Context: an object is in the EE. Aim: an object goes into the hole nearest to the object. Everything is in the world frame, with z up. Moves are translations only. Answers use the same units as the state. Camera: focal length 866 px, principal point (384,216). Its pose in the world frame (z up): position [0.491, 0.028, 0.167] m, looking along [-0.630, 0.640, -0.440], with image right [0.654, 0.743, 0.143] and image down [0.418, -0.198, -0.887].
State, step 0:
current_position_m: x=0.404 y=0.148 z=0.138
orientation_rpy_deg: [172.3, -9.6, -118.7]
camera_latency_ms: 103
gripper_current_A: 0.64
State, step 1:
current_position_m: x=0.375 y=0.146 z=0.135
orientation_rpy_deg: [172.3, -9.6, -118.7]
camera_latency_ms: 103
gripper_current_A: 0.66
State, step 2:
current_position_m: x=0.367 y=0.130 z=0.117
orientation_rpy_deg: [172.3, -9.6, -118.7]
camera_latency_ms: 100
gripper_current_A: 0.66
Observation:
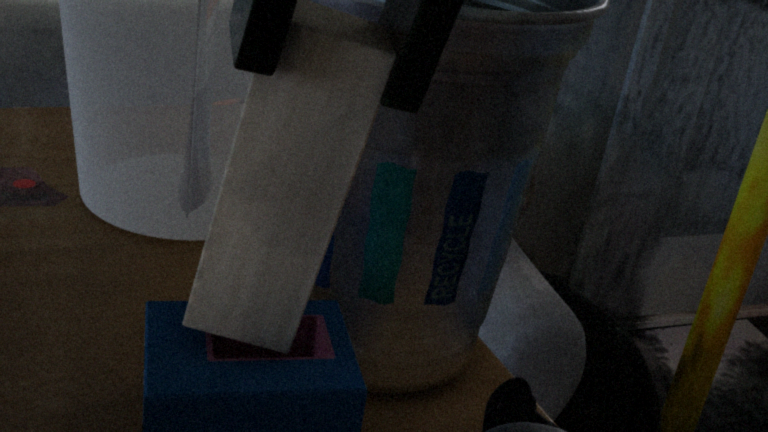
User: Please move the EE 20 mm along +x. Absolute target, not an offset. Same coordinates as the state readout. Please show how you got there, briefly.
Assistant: Now at x=0.367 y=0.130 z=0.117
Move by x=0.020 y=0.000 z=0.000
x: 0.367 + 0.020 = 0.387
y: 0.130 + 0.000 = 0.130
z: 0.117 + 0.000 = 0.117
Final answer: x=0.387 y=0.130 z=0.117
